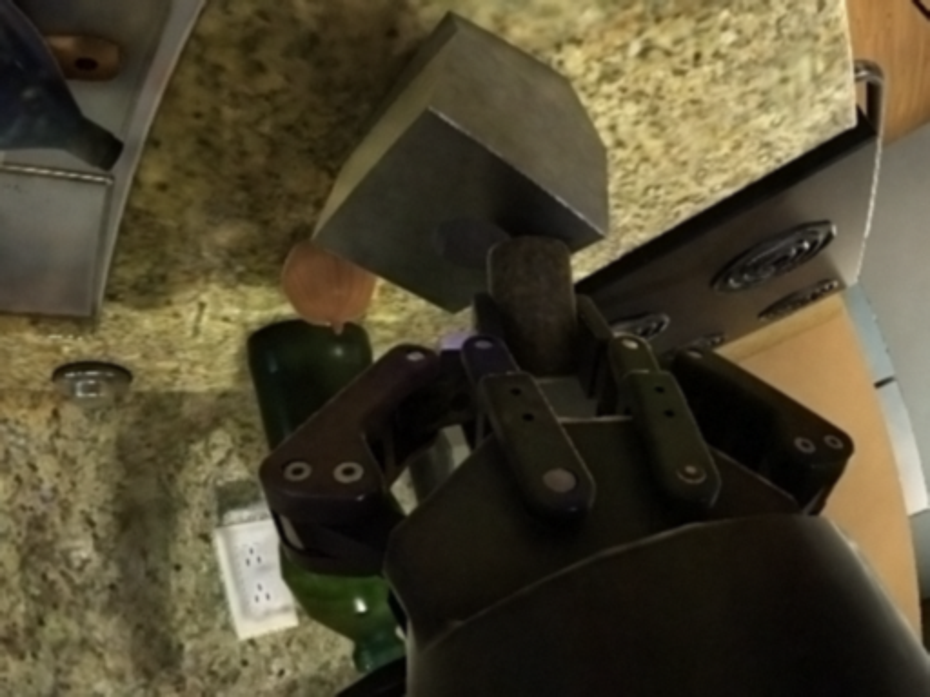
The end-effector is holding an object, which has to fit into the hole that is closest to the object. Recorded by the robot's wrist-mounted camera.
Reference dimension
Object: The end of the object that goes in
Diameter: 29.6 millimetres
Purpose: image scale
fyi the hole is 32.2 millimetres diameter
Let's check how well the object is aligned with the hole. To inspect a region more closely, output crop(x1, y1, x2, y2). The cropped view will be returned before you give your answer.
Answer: crop(390, 70, 740, 420)
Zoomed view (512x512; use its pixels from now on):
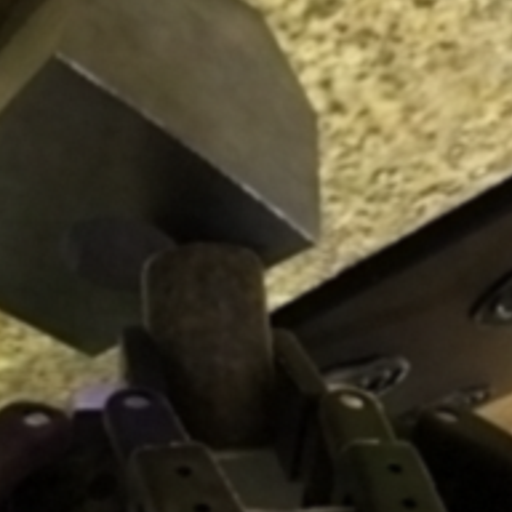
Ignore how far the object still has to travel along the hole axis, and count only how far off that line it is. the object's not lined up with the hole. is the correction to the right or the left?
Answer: to the left
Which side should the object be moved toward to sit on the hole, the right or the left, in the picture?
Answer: left
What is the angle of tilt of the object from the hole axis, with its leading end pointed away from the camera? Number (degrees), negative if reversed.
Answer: -16
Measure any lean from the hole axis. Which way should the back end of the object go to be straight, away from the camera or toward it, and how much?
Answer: Toward the camera, 16 degrees.
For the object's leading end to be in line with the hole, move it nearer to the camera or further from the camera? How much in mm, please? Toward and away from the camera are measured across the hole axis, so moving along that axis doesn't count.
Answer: Further, 10 mm
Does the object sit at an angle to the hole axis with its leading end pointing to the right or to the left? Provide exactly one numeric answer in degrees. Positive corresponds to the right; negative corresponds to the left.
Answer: -12
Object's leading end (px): [201, 258]
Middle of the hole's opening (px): [120, 256]
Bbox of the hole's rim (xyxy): [58, 216, 183, 292]
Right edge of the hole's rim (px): [183, 266]
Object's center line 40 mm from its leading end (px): [212, 421]
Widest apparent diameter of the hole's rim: 126 px
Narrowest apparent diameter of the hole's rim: 74 px
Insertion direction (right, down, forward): [0.16, -0.90, 0.41]
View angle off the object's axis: 70°
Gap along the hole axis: 4 mm
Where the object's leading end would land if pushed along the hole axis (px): [202, 245]
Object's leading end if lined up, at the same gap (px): [118, 269]
